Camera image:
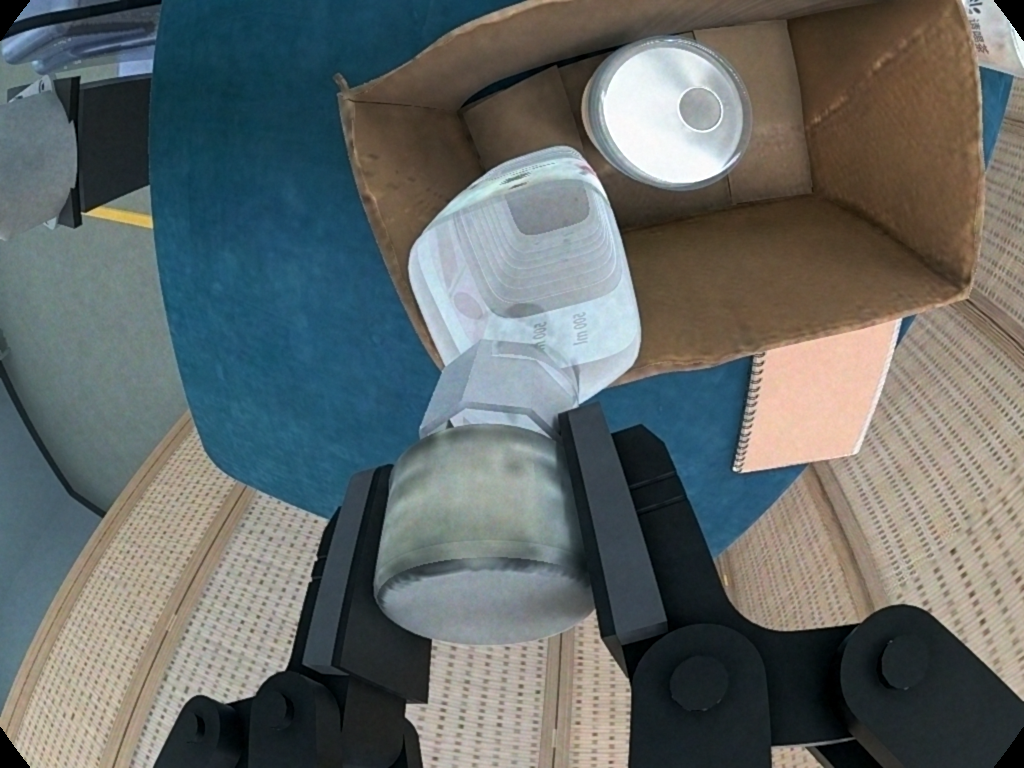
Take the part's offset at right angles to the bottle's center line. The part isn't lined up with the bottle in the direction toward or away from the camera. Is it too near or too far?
Too far

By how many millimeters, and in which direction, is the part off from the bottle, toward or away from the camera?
4.4 mm away from the camera

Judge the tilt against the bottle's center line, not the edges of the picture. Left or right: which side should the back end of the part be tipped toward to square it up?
Left

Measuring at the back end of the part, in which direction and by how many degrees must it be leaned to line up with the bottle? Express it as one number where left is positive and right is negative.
+8°

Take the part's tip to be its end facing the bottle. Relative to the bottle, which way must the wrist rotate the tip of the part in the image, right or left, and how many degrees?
Right, 8 degrees
